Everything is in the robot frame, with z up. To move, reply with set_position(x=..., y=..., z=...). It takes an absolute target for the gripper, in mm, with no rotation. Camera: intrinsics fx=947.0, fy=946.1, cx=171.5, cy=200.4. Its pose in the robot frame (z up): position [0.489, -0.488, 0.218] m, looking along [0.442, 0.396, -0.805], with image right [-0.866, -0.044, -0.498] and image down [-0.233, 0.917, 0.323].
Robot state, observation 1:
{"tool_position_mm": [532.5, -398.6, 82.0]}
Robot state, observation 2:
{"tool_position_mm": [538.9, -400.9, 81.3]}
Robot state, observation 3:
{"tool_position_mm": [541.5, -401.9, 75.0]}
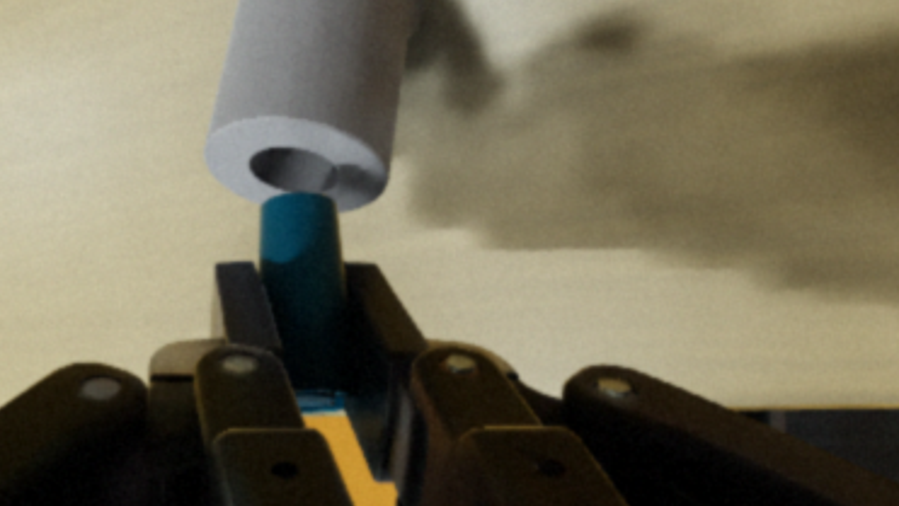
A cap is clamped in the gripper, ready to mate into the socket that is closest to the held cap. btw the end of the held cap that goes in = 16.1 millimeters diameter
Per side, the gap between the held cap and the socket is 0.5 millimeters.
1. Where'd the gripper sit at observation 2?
[538.9, -400.9, 81.3]
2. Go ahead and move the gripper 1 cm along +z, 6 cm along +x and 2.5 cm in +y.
set_position(x=601.5, y=-376.9, z=85.0)
